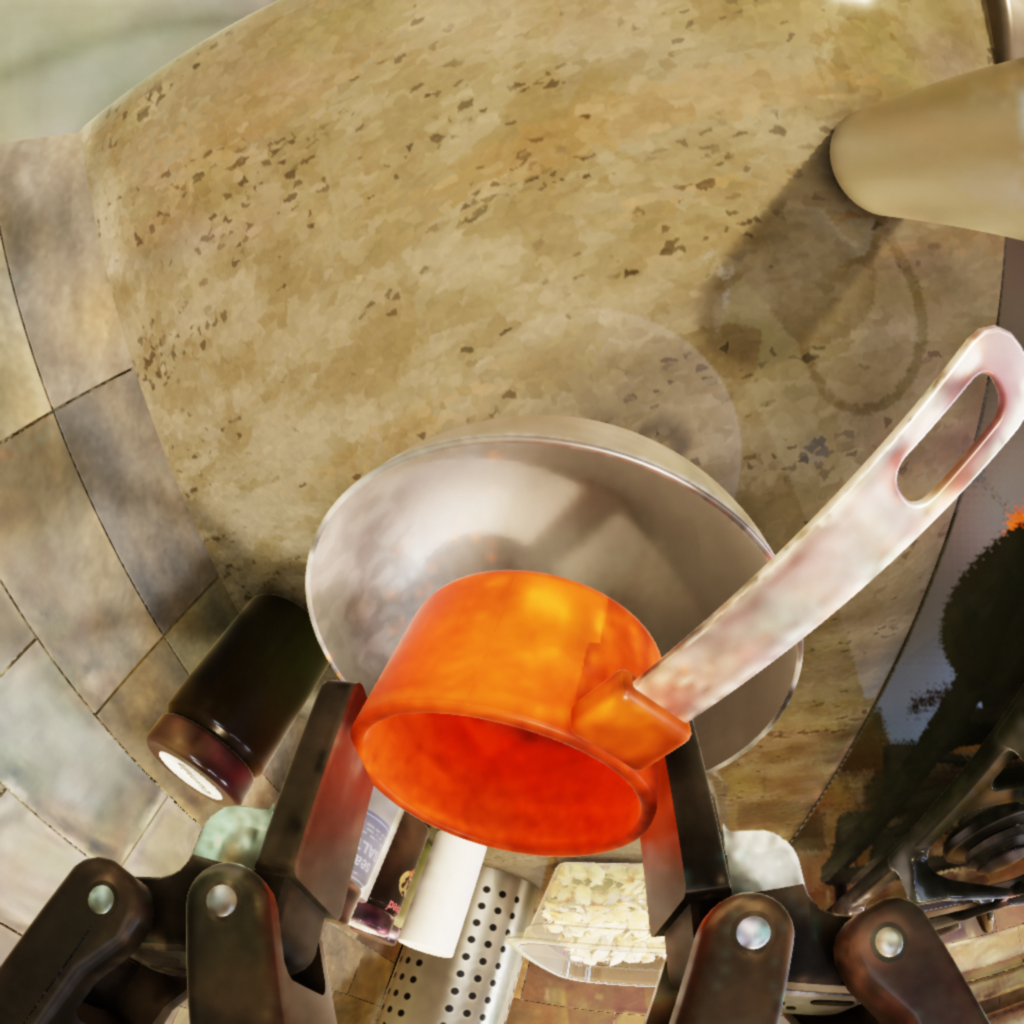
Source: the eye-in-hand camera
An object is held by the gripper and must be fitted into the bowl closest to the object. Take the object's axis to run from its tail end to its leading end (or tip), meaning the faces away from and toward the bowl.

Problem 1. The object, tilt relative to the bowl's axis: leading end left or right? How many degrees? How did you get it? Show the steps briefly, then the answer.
Leading end at (536, 660)
30 mm back along its center line: (498, 789)
If it were straight, that would be at (500, 788)
The difference has a component of 1.5 px left
At about 5.96 px/mm, that's 1.5 / 5.96 = 0.3 mm
Its tail end leans asin(0.3 / 30) = 1° that way, so its leading end points right
So: 1° right
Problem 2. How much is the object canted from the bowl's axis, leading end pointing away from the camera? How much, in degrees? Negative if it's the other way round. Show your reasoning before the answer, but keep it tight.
Leading end at (536, 660)
30 mm back along its center line: (498, 789)
If it were straight, that would be at (500, 788)
The difference has a component of 0.8 px farther from the camera
At about 2.48 px/mm, that's 0.8 / 2.48 = 0.3 mm
Its tail end leans asin(0.3 / 30) = 1° that way, so its leading end points closer to the camera
So: -1
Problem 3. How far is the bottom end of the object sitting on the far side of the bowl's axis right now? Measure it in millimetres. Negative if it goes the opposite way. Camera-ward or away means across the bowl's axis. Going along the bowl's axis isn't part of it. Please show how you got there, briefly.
Leading end at (536, 660), bowl at (537, 677)
Gap along the axis ≈ 8.6 mm
Pushed straight in, it lands at (544, 631)
Its miss has a component of 45.9 px closer to the camera
Scale that way ≈ 2.87 px/mm
Offset = 45.9 / 2.87 = 16.0 mm
So: -16.0
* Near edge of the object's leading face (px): (559, 570)
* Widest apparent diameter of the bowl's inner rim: 495 px
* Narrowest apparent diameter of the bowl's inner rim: 342 px
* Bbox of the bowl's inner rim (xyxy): [310, 443, 798, 796]
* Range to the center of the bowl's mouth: 12.7 cm
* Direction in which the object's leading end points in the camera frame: [0.24, -0.54, 0.80]
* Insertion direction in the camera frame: [0.23, -0.53, 0.81]
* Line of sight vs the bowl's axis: 52°
